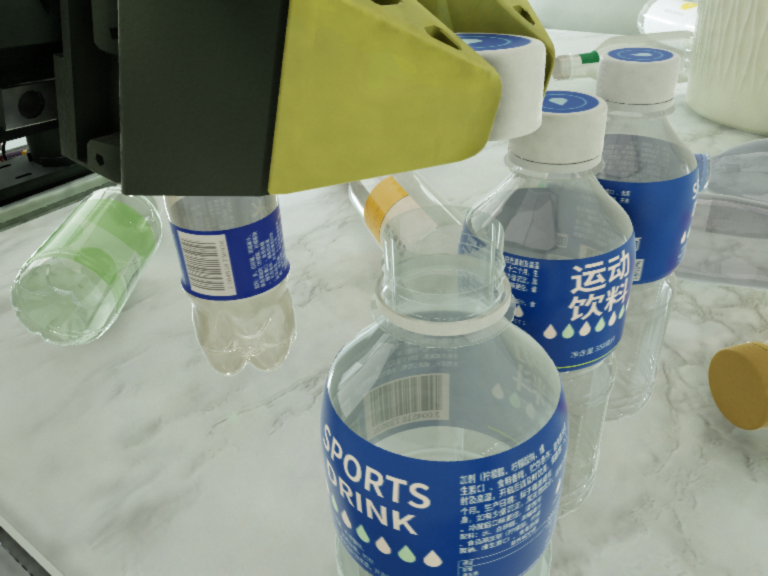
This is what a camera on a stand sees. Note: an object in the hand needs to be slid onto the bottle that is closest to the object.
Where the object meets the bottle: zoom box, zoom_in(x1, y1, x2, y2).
zoom_in(240, 30, 630, 420)
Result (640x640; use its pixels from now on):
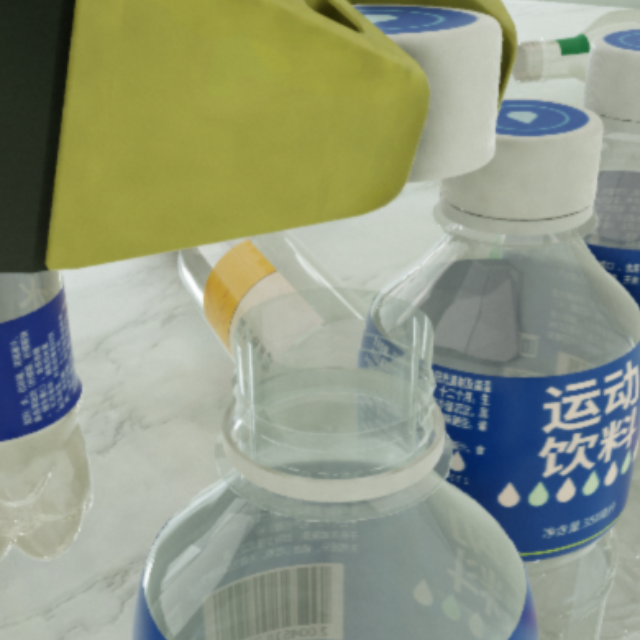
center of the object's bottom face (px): (365, 150)
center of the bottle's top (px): (332, 329)
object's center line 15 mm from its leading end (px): (369, 21)
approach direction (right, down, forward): [0.05, 0.85, 0.53]
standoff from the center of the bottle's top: 23 mm
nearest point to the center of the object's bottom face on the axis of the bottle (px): (332, 160)
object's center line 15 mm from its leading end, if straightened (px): (367, 22)
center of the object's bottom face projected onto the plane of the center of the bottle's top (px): (361, 317)

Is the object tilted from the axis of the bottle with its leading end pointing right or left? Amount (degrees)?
left, 1°

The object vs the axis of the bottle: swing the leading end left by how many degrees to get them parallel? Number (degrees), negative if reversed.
-1

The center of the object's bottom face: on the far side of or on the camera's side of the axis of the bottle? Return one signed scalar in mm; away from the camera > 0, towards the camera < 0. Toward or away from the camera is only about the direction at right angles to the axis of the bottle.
3

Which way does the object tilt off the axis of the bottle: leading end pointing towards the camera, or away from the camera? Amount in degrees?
towards, 4°

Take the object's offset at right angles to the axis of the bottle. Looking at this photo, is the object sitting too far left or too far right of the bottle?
It's sitting too far right.

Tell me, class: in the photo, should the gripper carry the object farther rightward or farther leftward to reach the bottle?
It should carry it farther leftward.
